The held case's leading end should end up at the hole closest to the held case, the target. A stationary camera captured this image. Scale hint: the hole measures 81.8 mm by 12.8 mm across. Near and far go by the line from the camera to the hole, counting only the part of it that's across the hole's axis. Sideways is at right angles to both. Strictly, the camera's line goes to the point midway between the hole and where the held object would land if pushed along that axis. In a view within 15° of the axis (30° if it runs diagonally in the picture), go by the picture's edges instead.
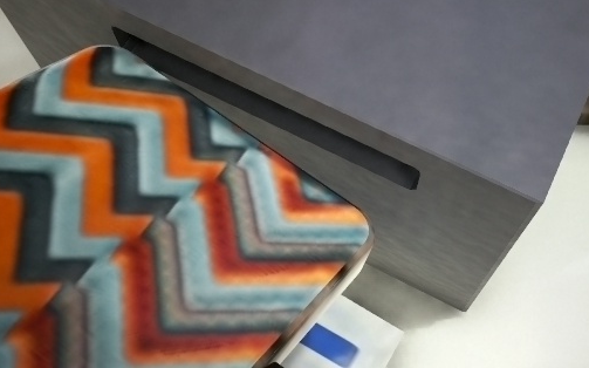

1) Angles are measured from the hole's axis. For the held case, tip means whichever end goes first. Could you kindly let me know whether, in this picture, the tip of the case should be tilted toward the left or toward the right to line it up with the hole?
The tip should be tilted toward the left.
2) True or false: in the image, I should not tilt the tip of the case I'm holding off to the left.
False
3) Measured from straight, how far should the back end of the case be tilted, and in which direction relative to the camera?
23°, away from the camera
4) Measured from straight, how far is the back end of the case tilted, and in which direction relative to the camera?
23°, toward the camera
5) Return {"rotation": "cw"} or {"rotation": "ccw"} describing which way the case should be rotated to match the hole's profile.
{"rotation": "ccw"}
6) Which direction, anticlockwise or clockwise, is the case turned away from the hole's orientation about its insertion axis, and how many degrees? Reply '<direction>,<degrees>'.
clockwise,2
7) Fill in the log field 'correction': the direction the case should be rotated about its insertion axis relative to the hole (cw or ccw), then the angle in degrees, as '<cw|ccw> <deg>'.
ccw 2
